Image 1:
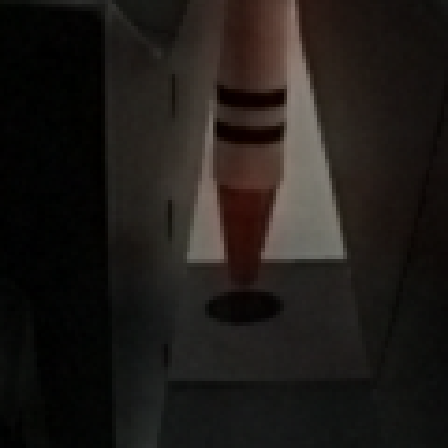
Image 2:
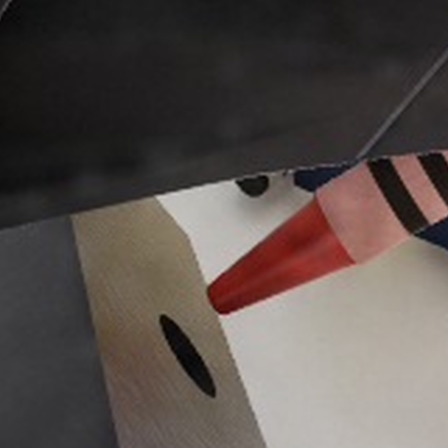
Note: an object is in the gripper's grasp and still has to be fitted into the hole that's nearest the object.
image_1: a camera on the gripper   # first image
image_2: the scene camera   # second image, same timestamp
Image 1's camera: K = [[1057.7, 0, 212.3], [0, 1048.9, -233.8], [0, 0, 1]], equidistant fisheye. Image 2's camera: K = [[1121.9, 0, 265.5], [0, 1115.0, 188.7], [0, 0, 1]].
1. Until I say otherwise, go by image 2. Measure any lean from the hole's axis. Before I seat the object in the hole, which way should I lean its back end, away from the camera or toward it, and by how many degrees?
Away from the camera, by 5 degrees.
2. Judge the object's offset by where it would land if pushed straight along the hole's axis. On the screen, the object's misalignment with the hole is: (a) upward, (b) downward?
(a) upward
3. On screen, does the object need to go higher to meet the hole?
No
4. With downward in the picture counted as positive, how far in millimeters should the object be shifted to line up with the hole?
+3 mm
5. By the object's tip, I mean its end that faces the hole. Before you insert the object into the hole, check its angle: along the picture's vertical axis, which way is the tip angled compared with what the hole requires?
Up
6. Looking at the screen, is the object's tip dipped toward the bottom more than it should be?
No
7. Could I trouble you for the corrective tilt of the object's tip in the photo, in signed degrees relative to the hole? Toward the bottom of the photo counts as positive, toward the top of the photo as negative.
+3°
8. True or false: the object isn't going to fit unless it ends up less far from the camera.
False
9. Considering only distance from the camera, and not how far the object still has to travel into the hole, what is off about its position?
It is too close to the camera
